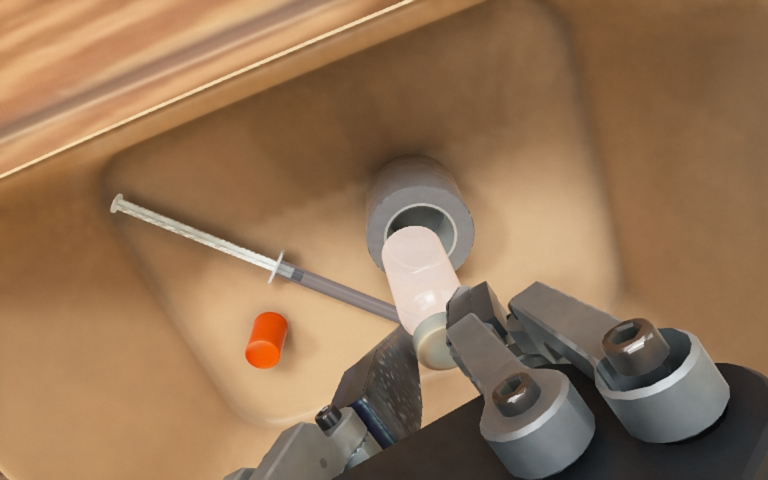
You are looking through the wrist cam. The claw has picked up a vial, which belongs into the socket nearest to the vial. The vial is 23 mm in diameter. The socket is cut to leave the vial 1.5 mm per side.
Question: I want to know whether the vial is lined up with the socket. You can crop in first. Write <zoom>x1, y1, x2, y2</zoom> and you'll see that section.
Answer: <zoom>310, 200, 520, 410</zoom>
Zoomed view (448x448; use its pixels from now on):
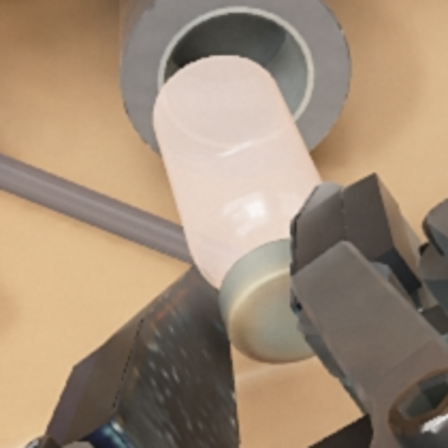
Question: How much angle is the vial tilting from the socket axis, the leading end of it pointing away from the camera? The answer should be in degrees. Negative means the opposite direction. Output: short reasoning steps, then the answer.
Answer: If it were straight, the vial would be seen about 27° from end-on
It's seen about 38° from end-on
Its rear end leans 38 - 27 = 11° away from the camera, so its leading end points towards the camera
Answer: -11
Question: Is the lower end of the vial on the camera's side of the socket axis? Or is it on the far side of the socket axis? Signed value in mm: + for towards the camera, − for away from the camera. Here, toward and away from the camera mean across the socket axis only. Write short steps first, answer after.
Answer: Leading end at (214, 105), socket at (236, 80)
Gap along the axis ≈ 4.0 mm
Pushed straight in, it lands at (212, 95)
Its miss has a component of 10.8 px away from the camera
Scale that way ≈ 4.97 px/mm
Offset = 10.8 / 4.97 = 2.2 mm
Answer: -2.2
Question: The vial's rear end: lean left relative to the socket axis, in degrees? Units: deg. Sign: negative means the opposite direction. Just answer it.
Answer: -7
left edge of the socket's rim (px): (164, 93)
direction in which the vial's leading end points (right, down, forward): [-0.18, -0.57, 0.80]
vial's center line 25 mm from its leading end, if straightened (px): (226, 175)
